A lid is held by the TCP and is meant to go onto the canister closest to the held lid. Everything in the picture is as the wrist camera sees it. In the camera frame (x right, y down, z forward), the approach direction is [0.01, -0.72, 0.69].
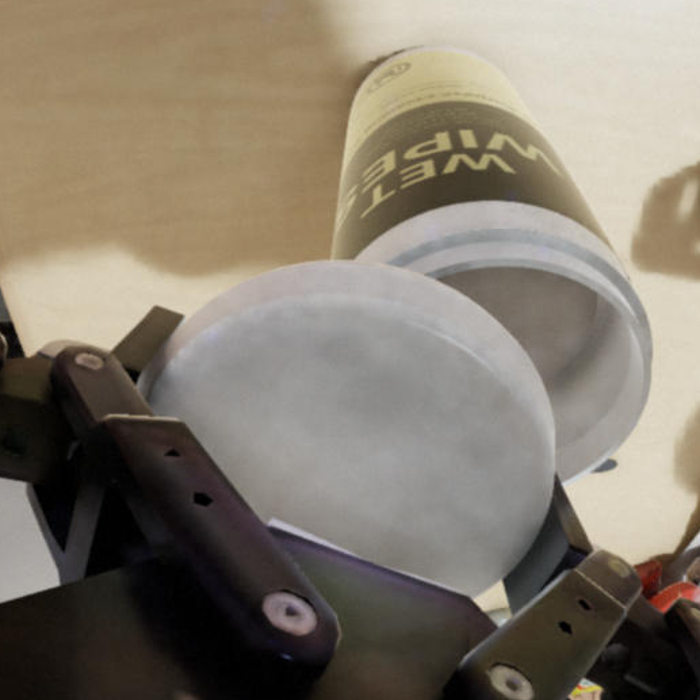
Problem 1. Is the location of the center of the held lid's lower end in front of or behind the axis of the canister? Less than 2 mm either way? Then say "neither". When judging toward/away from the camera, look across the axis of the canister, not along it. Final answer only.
in front
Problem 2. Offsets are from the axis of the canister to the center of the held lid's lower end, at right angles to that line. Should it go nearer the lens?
No
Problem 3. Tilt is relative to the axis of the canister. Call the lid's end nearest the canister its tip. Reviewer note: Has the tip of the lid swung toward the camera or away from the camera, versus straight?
The tip has swung 10° away from the camera.
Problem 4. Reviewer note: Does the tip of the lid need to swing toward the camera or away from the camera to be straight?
The tip needs to swing 10° toward the camera.
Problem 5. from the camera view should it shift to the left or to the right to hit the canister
to the right
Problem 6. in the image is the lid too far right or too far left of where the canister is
too far left
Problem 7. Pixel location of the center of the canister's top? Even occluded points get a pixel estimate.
(494, 402)
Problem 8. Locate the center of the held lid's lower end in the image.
(346, 450)
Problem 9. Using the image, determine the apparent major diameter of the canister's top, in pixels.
324 px
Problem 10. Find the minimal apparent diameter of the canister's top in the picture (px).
245 px
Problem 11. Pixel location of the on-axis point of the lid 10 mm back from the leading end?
(342, 480)
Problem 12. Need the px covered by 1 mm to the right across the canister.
4.2
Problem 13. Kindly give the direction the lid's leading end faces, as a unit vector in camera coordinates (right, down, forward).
[0.04, -0.59, 0.81]
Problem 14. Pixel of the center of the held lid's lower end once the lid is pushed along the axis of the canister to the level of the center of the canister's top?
(350, 385)
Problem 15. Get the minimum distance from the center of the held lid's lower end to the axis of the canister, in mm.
34 mm
